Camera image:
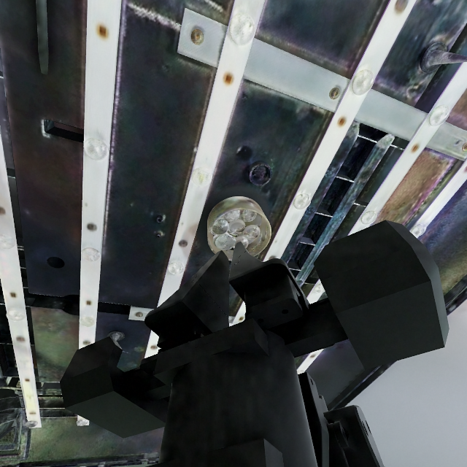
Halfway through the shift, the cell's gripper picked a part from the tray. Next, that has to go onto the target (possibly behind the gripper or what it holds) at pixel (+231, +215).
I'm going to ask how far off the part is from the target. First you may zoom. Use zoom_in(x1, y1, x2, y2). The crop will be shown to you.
zoom_in(180, 190, 280, 290)
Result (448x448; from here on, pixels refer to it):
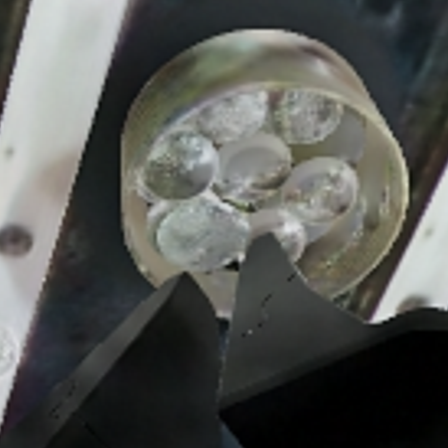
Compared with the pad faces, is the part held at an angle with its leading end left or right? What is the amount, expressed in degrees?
Unclear from this view: probably between 5° left and 27° right. I'd look again from closer, or from another side.
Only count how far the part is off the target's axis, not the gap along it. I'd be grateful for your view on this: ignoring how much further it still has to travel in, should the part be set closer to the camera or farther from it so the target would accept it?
closer
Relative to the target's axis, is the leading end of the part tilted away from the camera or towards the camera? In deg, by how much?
Towards, 11°
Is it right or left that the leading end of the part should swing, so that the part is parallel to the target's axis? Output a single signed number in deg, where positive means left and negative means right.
3
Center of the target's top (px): (229, 115)
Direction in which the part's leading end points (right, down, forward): [-0.13, -0.72, 0.68]
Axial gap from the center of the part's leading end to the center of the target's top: 2.8 cm
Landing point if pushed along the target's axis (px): (185, 143)
